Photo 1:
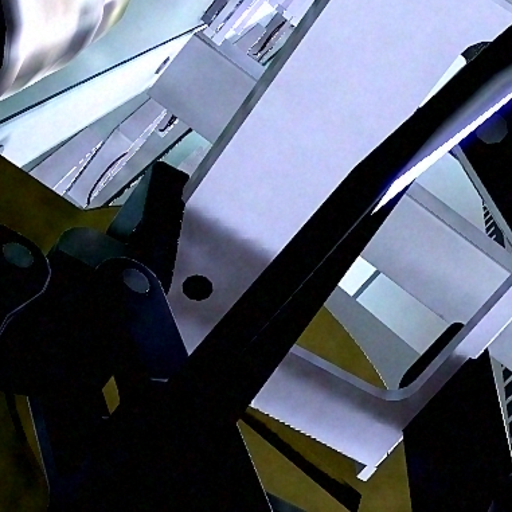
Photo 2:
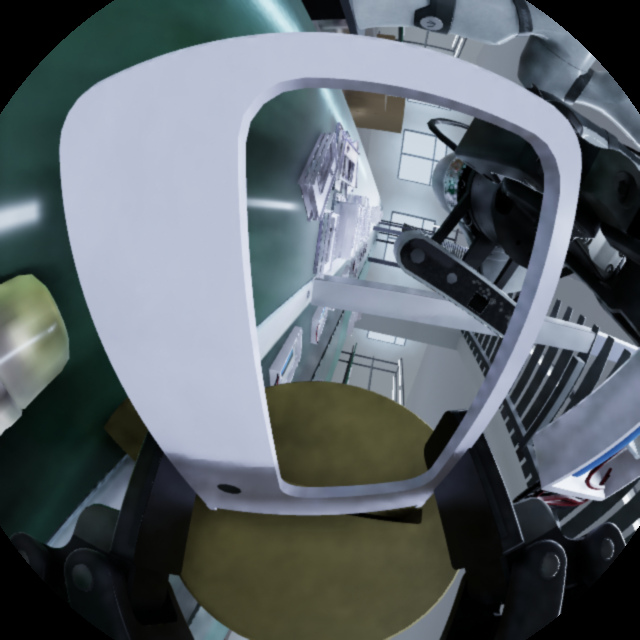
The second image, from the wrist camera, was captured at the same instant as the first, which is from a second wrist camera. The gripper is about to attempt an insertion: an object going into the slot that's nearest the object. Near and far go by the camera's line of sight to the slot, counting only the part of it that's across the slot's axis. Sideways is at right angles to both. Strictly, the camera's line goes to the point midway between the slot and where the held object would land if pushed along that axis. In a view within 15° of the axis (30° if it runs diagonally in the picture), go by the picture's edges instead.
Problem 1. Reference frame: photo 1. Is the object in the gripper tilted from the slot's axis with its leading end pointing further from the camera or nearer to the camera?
Nearer

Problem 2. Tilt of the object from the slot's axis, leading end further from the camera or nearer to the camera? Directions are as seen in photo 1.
Nearer

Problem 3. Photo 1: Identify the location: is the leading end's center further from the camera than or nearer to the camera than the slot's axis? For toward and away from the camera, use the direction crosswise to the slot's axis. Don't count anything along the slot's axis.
Nearer

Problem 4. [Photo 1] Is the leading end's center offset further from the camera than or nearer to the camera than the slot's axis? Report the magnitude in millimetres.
Nearer, 5 mm

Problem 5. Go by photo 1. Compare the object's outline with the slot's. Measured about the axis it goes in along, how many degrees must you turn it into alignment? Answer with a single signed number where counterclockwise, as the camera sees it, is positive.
-16 degrees

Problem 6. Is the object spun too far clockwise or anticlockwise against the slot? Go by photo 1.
anticlockwise
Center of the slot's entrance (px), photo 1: (233, 399)
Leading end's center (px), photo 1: (229, 403)
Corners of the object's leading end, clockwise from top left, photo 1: (88, 321), (363, 463), (365, 481), (84, 338)
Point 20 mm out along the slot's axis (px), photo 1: (290, 342)
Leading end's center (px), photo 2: (316, 510)
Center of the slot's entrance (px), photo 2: (323, 499)
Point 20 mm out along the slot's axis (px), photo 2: (329, 480)
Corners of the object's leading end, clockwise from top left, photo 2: (212, 495), (417, 493), (421, 506), (209, 509)
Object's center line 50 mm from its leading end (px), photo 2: (322, 413)
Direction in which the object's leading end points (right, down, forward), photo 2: [-0.03, 0.86, 0.51]
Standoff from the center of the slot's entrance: 3 mm
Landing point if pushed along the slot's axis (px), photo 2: (315, 512)
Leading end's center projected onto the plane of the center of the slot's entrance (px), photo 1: (222, 410)
